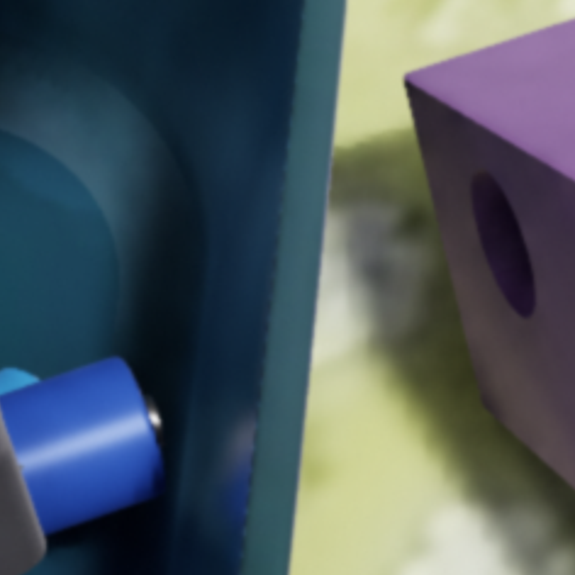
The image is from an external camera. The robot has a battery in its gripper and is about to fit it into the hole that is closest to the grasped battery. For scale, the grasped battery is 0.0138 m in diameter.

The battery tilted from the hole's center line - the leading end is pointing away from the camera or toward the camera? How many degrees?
0 degrees
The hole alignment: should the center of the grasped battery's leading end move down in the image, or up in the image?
up
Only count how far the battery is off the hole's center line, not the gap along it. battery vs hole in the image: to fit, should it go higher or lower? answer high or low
high
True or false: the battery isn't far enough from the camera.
False
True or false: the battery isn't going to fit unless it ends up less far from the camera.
True
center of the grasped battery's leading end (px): (158, 418)
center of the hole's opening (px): (502, 243)
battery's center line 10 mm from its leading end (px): (58, 453)
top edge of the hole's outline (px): (477, 168)
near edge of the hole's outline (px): (522, 235)
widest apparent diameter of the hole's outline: 158 px
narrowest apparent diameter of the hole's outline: 42 px
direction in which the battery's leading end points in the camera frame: [0.93, -0.32, 0.18]
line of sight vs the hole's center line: 75 degrees
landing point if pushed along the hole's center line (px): (505, 299)
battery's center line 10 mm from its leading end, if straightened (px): (58, 453)
